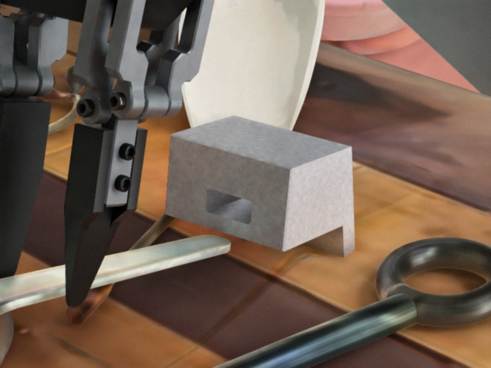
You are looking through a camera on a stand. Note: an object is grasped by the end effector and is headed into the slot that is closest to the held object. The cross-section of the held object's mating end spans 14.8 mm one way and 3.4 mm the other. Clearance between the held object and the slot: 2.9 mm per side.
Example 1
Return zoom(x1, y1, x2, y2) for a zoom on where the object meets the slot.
zoom(110, 190, 270, 350)
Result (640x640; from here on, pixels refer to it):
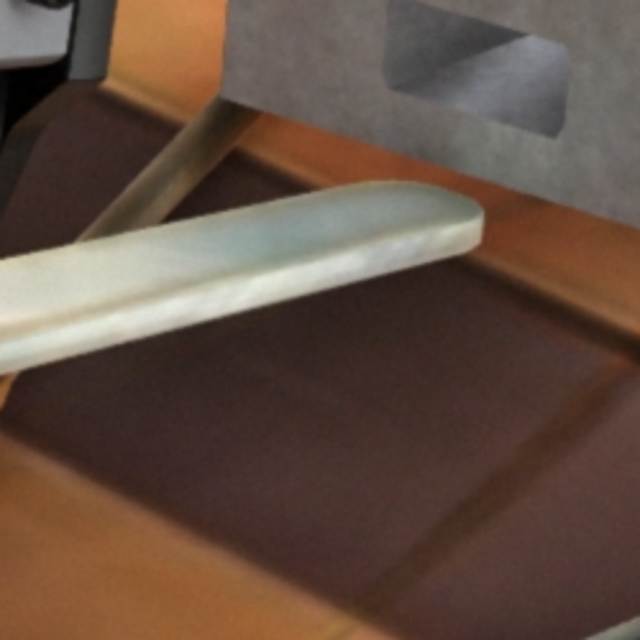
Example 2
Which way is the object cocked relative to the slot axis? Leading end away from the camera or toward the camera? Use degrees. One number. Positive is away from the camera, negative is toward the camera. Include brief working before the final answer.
If it were straight, the object would be seen about 38° from end-on
It's seen about 41° from end-on
Its tail end leans 41 - 38 = 3° away from the camera, so its leading end points toward the camera
So: -3
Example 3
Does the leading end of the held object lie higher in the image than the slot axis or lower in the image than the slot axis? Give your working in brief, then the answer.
Leading end at [454, 207], slot at [474, 66]
Gap along the axis ≈ 0.7 mm
Pushed straight in, it lands at [458, 205]
Its miss has a component of 123.3 px down in the image
Scale that way ≈ 10.77 px/mm
Offset = 123.3 / 10.77 = 11.4 mm
So: lower
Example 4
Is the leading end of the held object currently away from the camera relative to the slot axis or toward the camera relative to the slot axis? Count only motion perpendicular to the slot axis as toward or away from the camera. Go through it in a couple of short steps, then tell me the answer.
Leading end at [454, 207], slot at [474, 66]
Gap along the axis ≈ 0.7 mm
Pushed straight in, it lands at [458, 205]
Its miss has a component of 66.4 px away from the camera
Scale that way ≈ 8.51 px/mm
Offset = 66.4 / 8.51 = 7.8 mm
So: away
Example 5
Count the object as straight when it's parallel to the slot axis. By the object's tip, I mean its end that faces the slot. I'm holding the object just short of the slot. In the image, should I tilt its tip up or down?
Up
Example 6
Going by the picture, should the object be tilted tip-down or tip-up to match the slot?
tip-up
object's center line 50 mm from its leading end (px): [87, 296]
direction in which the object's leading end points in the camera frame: [0.62, -0.13, 0.77]
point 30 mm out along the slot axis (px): [280, 140]
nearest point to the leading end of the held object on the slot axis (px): [470, 68]
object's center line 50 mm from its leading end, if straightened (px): [121, 343]
